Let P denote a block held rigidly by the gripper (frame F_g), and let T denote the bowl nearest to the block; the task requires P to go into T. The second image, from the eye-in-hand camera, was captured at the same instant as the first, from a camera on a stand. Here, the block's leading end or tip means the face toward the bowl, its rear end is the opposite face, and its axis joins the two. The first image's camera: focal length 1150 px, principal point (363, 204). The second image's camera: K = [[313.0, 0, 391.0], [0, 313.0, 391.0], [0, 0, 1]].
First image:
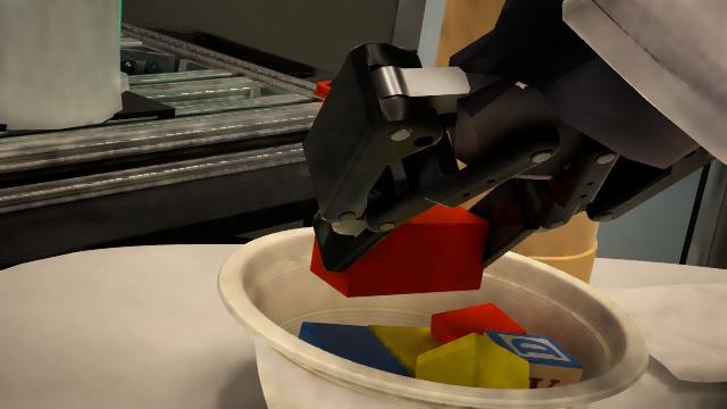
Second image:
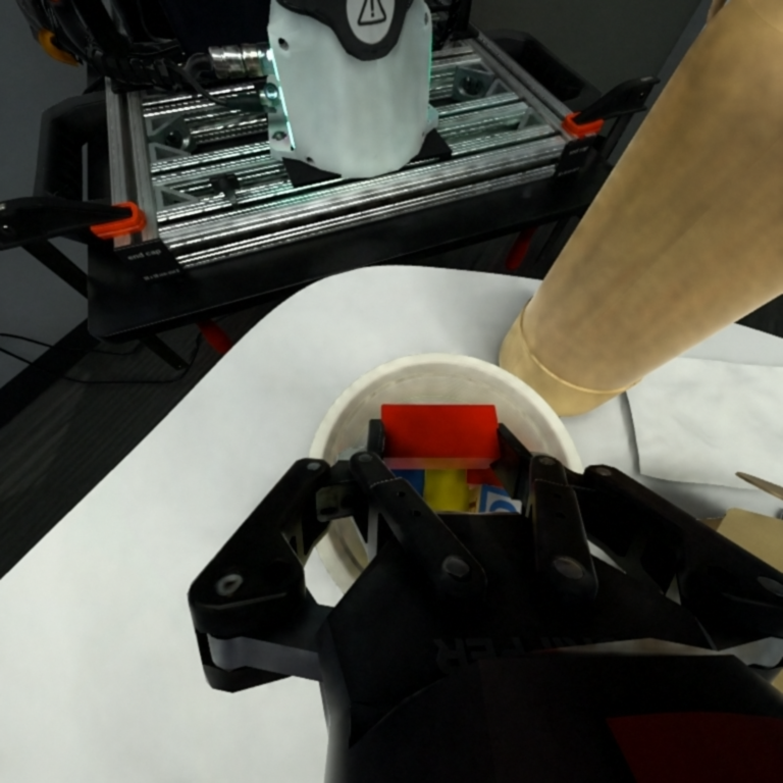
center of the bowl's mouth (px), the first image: (434, 298)
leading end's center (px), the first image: (395, 281)
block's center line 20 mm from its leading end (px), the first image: (404, 229)
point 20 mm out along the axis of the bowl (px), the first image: (443, 247)
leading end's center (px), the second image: (432, 445)
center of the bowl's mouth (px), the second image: (446, 472)
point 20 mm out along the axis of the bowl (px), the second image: (454, 465)
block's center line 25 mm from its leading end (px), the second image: (440, 430)
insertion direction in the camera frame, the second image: [-0.02, 0.41, 0.91]
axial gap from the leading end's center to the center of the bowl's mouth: 1.0 mm
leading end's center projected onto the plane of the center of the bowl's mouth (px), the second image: (432, 445)
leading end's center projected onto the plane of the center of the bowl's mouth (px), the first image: (395, 283)
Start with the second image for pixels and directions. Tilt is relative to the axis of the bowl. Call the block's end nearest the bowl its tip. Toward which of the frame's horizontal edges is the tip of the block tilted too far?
Toward the bottom edge
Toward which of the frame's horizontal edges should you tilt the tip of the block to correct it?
Toward the top edge
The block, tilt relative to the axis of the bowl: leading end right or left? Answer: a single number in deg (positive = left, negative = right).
1
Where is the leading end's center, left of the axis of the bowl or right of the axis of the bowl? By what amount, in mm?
left, 7.2 mm
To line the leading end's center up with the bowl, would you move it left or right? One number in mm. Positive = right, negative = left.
7.2
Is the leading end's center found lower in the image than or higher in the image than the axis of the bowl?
higher
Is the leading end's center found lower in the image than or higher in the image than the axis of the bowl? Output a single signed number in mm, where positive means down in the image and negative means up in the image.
-15.4
